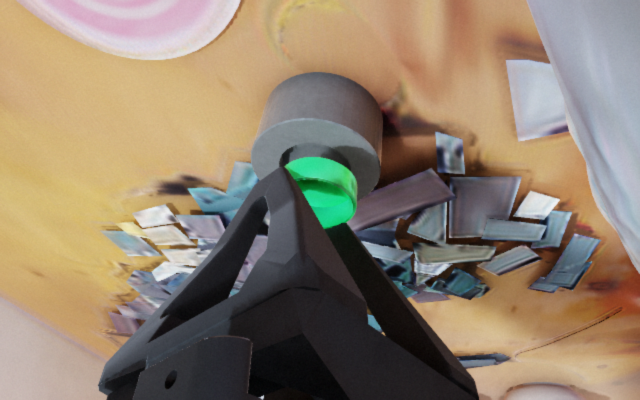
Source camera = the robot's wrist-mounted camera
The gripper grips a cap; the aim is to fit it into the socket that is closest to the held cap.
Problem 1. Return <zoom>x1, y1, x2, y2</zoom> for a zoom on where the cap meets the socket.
<zoom>230, 20, 450, 240</zoom>
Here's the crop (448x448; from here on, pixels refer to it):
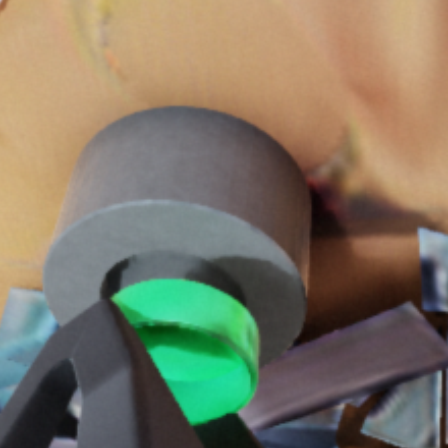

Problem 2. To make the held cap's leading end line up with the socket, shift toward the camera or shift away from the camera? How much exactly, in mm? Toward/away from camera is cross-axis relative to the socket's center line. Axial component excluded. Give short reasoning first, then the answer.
Leading end at (179, 330), socket at (172, 304)
Gap along the axis ≈ 20.0 mm
Pushed straight in, it lands at (192, 254)
Its miss has a component of 52.5 px toward the camera
Scale that way ≈ 3.36 px/mm
Offset = 52.5 / 3.36 = 15.6 mm
So: Away, 15.6 mm
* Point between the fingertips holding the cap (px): (141, 368)
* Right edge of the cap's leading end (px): (258, 343)
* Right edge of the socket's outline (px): (245, 316)
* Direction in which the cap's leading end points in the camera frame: [0.12, -0.78, 0.61]
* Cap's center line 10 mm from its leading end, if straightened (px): (172, 373)
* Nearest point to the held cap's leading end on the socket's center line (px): (159, 378)
